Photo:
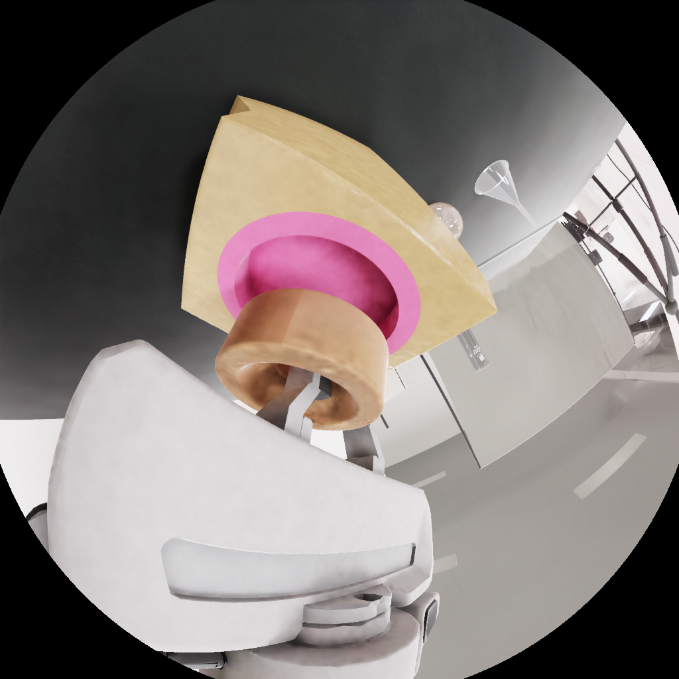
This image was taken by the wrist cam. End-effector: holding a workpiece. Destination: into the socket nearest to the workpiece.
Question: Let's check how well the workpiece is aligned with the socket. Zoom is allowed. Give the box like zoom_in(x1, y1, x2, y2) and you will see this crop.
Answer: zoom_in(180, 170, 450, 440)
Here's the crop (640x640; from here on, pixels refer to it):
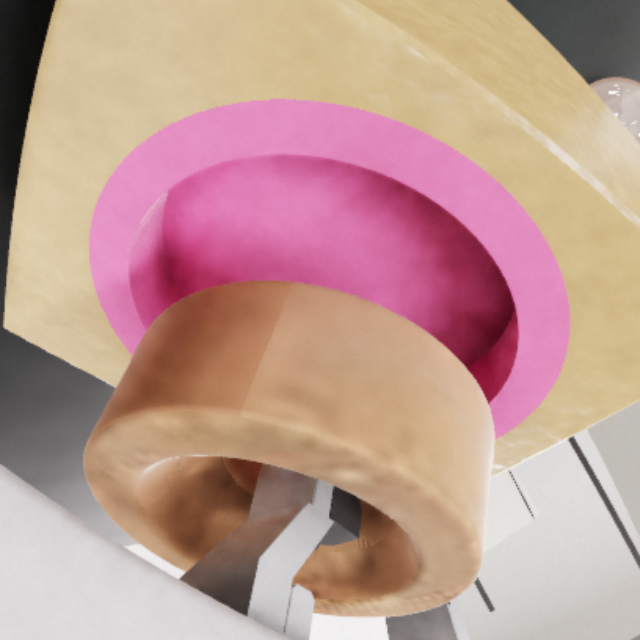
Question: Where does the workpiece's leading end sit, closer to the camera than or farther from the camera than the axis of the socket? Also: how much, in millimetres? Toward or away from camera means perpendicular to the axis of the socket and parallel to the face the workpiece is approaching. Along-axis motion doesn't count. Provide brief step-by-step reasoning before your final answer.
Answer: Leading end at (309, 421), socket at (313, 332)
Gap along the axis ≈ 12.9 mm
Pushed straight in, it lands at (322, 376)
Its miss has a component of 39.2 px farther from the camera
Scale that way ≈ 2.84 px/mm
Offset = 39.2 / 2.84 = 13.8 mm
Answer: farther, 13.8 mm
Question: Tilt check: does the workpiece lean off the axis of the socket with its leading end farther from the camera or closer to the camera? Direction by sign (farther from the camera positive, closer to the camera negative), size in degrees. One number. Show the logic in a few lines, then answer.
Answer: If it were straight, the workpiece would be seen about 58° from end-on
It's seen about 55° from end-on
Its back end leans 58 - 55 = 3° closer to the camera, so its leading end points farther from the camera
Answer: +3
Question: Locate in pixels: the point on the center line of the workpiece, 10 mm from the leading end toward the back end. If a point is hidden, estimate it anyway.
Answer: (297, 459)
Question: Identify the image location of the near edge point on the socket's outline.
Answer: (364, 167)
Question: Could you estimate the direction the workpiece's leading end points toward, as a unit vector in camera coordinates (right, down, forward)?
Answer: [0.17, -0.76, 0.63]
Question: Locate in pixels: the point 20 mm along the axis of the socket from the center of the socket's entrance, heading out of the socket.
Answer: (288, 407)
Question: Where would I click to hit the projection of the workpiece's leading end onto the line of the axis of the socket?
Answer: (297, 379)
